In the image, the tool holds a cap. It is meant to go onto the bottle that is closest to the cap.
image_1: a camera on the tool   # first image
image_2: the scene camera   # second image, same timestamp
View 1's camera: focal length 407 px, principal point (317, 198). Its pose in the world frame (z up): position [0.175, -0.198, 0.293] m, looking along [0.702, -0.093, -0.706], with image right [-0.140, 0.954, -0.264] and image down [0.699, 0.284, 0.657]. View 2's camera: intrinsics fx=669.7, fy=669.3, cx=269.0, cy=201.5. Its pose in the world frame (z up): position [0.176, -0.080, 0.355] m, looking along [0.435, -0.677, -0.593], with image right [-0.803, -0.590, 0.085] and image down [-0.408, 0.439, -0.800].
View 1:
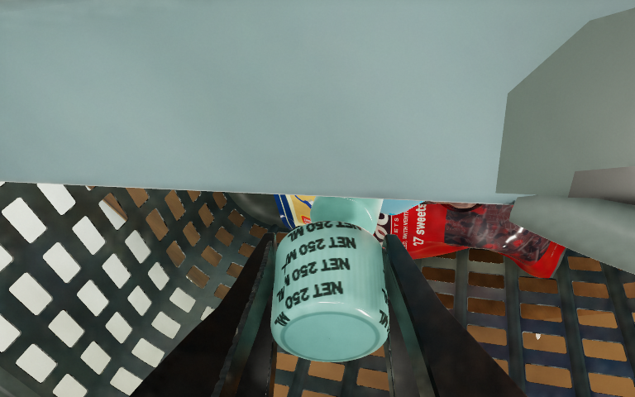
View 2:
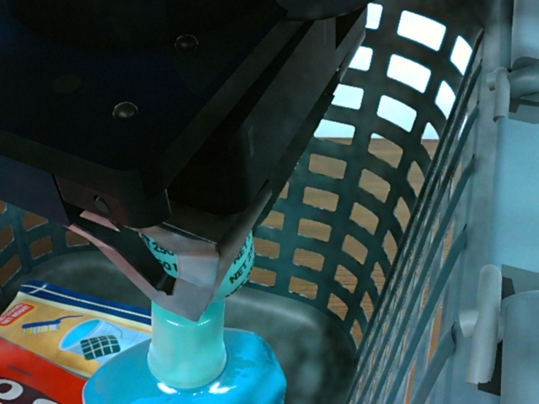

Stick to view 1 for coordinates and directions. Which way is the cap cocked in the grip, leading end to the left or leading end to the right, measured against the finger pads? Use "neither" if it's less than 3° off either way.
neither
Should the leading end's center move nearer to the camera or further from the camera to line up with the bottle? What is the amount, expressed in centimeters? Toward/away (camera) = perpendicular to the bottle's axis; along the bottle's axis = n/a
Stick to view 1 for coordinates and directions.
0.48 cm further
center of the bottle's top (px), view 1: (341, 223)
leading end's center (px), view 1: (329, 254)
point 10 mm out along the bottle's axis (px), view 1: (335, 243)
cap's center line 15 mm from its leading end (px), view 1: (329, 295)
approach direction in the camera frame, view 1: [0.26, -0.66, 0.71]
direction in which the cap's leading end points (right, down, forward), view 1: [0.02, -0.68, 0.73]
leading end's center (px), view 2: (201, 262)
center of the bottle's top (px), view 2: (188, 298)
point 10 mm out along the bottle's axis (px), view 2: (188, 276)
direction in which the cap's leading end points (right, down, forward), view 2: [0.03, 0.66, 0.75]
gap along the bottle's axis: 1.89 cm
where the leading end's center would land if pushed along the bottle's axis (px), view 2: (200, 304)
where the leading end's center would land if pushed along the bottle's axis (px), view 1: (342, 213)
